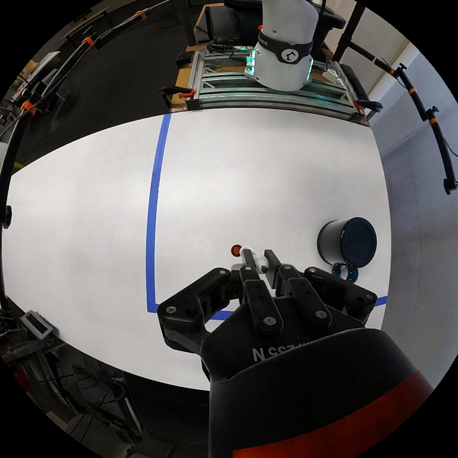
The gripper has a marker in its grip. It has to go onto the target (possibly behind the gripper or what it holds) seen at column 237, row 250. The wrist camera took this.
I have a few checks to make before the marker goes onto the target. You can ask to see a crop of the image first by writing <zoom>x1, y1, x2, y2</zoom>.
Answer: <zoom>180, 210, 280, 310</zoom>
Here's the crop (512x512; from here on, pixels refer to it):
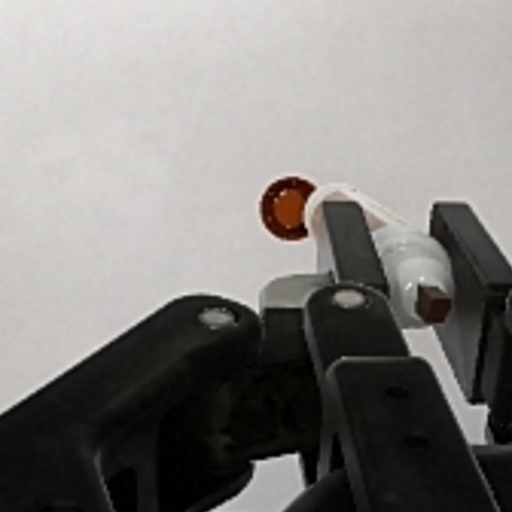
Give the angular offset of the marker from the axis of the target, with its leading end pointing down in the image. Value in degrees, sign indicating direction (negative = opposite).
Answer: -5
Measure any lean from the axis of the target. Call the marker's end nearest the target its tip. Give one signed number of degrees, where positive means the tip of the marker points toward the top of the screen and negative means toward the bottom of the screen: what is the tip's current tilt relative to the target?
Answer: 5
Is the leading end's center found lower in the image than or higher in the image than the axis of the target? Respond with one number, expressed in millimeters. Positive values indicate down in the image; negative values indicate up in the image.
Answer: 1.2
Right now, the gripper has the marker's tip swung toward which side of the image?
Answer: Left
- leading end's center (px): (336, 214)
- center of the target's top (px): (291, 209)
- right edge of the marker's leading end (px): (368, 214)
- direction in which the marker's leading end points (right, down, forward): [-0.04, 0.00, 1.00]
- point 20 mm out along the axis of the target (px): (290, 213)
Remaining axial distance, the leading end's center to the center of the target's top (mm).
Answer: Hard to tell from nearly end-on: roughly 0 to 14 mm. A look from the side would help.
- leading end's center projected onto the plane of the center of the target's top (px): (335, 213)
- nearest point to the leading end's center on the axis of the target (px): (291, 210)
